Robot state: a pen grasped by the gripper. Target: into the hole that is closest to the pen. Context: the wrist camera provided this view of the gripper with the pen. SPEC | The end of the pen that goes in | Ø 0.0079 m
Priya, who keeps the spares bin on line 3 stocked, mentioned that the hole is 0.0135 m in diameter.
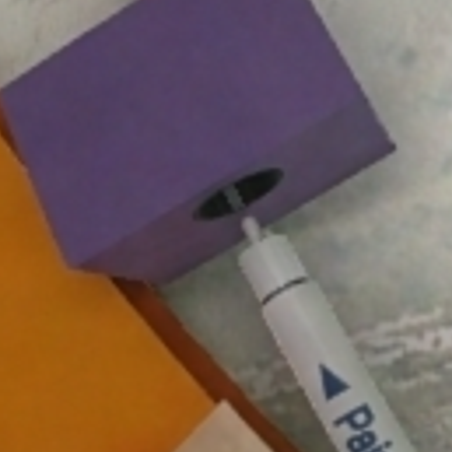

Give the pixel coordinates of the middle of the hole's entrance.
(238,195)
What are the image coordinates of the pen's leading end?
(245,217)
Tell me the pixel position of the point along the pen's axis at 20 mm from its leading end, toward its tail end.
(307,332)
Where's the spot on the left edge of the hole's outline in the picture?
(198,216)
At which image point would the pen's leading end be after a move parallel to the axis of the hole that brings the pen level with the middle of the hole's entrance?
(235,197)
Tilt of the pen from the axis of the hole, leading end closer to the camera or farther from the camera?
Farther
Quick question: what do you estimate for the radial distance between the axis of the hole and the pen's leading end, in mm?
0.5
